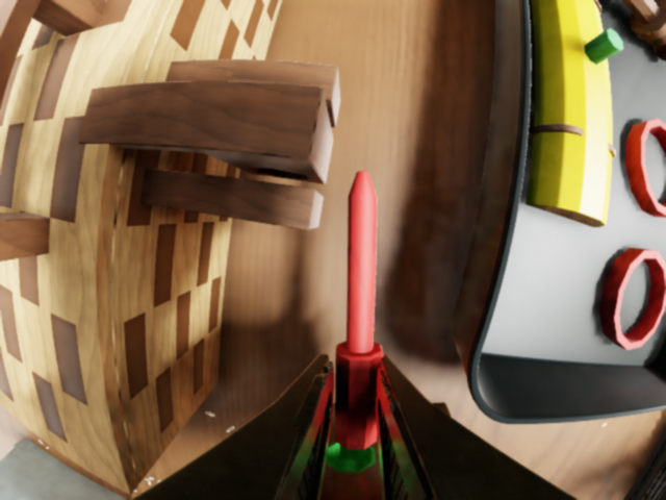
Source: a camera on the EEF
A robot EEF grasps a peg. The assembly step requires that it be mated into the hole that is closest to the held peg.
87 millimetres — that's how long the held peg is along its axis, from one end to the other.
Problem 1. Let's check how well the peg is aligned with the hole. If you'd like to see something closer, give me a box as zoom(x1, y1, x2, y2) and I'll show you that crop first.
zoom(280, 260, 500, 480)
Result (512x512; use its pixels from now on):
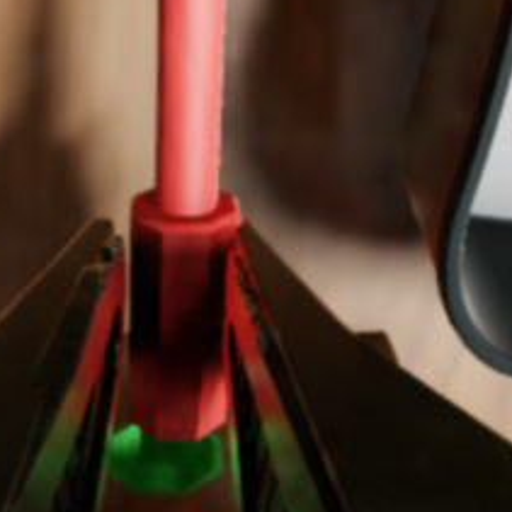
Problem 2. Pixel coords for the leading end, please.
(176, 413)
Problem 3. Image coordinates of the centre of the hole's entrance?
(161, 453)
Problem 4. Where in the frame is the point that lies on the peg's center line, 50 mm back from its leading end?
(188, 99)
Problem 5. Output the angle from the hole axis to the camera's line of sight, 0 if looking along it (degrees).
46.7°
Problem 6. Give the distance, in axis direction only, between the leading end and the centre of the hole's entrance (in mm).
7 mm
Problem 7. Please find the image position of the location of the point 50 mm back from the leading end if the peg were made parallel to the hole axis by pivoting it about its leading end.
(194, 97)
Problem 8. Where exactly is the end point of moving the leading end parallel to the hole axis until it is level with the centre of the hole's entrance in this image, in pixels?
(173, 446)
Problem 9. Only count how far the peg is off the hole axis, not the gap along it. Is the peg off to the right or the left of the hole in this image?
The right
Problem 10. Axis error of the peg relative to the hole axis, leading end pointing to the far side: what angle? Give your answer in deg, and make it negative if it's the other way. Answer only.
1.2
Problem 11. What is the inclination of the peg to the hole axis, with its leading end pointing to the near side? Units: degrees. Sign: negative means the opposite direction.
-1.2
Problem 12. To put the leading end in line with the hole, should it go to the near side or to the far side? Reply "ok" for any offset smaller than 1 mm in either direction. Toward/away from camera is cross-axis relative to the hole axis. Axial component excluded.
near side
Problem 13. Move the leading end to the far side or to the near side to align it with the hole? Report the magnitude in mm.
near side, 2 mm
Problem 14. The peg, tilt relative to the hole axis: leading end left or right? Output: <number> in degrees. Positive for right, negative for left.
0.9
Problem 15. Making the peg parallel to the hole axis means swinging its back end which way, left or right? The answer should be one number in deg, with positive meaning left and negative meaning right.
-0.9
